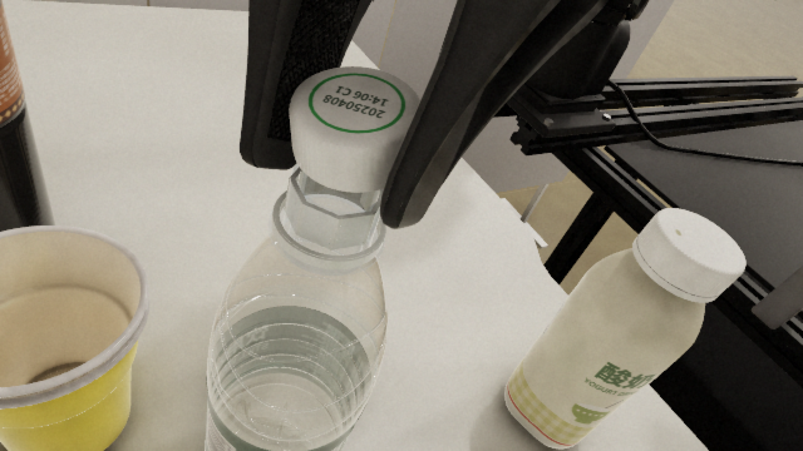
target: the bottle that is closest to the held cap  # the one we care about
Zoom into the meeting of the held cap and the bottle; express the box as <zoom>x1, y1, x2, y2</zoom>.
<zoom>260, 90, 440, 270</zoom>
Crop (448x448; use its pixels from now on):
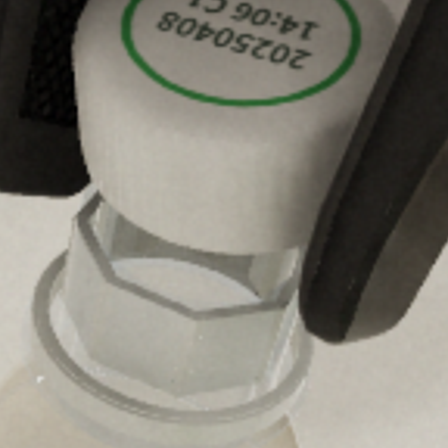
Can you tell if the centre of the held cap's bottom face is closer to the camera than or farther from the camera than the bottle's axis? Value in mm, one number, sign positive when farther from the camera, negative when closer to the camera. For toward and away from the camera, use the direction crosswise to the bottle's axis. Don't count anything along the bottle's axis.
2.8
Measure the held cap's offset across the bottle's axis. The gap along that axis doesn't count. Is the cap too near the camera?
No
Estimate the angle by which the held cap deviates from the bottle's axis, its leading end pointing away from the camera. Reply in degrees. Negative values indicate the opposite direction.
9
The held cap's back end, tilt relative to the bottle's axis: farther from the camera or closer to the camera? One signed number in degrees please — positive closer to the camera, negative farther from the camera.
9
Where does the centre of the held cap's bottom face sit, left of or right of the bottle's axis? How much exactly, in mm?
Right, 1.8 mm
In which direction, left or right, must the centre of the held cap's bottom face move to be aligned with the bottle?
Left
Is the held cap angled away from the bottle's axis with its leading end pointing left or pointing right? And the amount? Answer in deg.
Right, 10 degrees
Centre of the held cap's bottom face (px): [239, 143]
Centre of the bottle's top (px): [198, 231]
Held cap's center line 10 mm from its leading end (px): [241, 64]
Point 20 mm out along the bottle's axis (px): [239, 68]
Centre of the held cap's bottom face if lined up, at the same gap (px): [217, 154]
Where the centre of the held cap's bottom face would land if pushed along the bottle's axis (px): [219, 220]
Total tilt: 13 degrees
